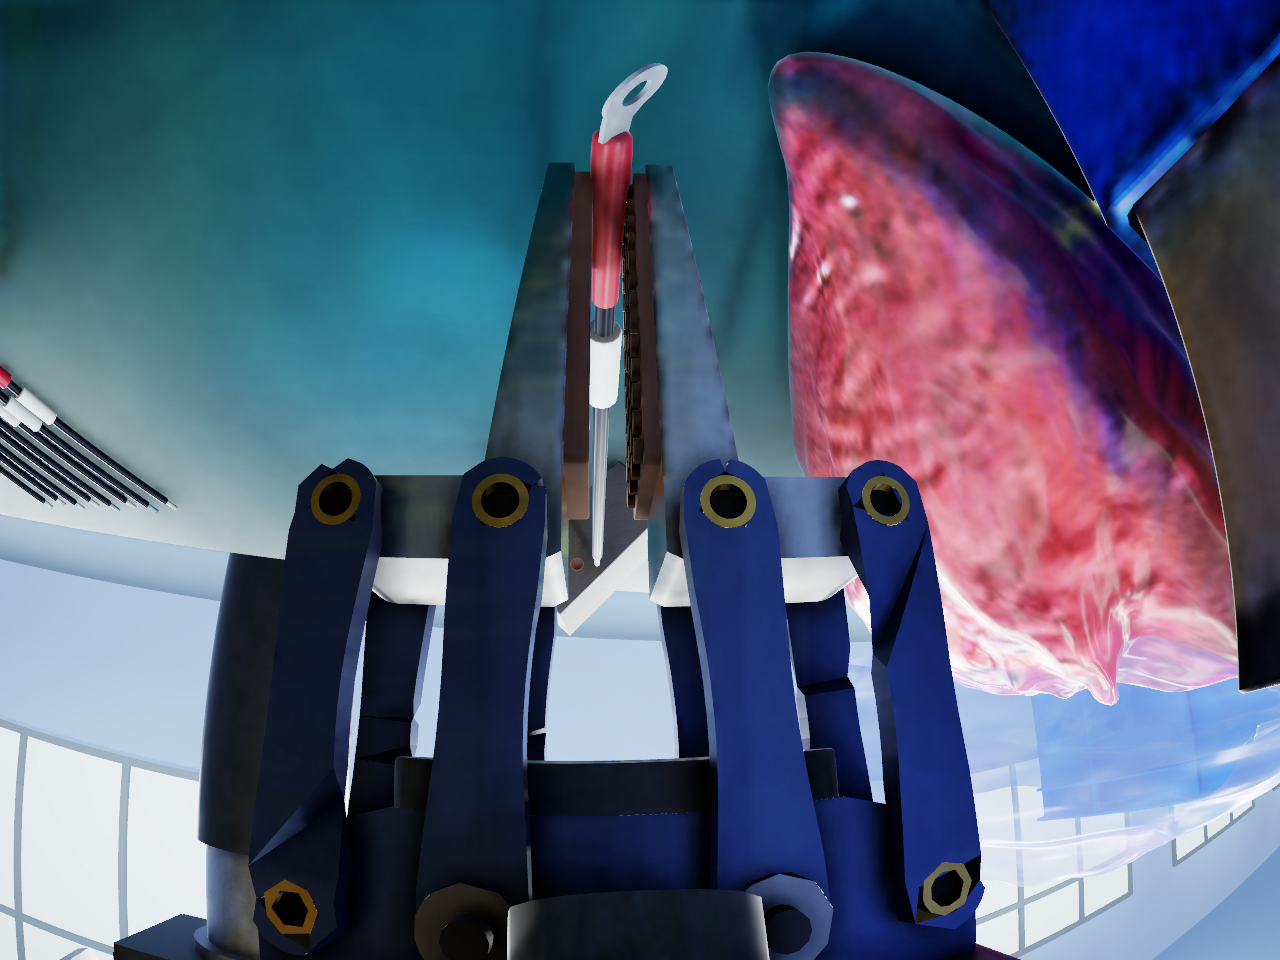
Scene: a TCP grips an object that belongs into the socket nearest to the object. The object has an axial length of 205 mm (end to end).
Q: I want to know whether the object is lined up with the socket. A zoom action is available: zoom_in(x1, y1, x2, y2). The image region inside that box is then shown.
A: zoom_in(540, 510, 640, 610)
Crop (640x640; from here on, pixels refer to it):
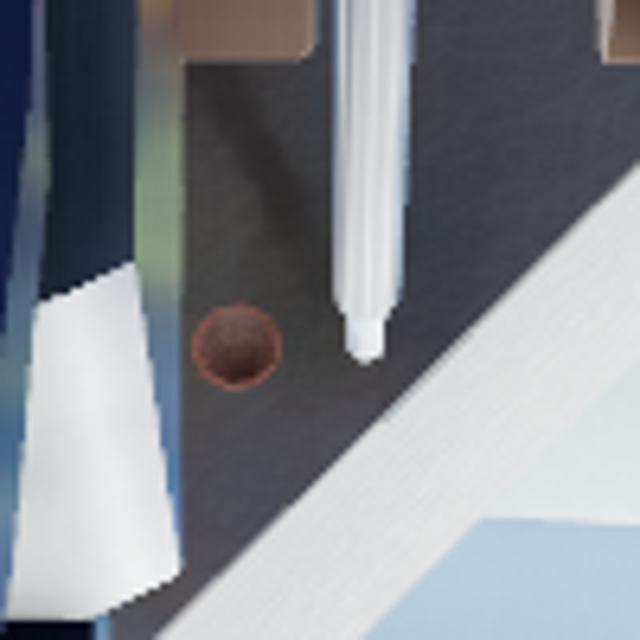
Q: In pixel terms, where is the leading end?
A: (365,343)
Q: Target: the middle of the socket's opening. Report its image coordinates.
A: (236,346)
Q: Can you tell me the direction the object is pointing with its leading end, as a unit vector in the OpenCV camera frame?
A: [-0.07, 0.45, 0.89]
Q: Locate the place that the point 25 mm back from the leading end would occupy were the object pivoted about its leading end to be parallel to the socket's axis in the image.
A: (339,200)
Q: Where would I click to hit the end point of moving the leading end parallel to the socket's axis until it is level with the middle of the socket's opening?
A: (366,352)
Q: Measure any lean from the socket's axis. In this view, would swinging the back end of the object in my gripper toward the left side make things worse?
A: No
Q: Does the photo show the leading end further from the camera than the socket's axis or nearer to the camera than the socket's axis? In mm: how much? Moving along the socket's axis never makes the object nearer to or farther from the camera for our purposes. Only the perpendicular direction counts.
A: 2.3 mm nearer
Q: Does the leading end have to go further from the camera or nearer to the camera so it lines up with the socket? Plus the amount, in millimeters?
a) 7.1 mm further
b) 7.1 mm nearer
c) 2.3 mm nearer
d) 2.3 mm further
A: d
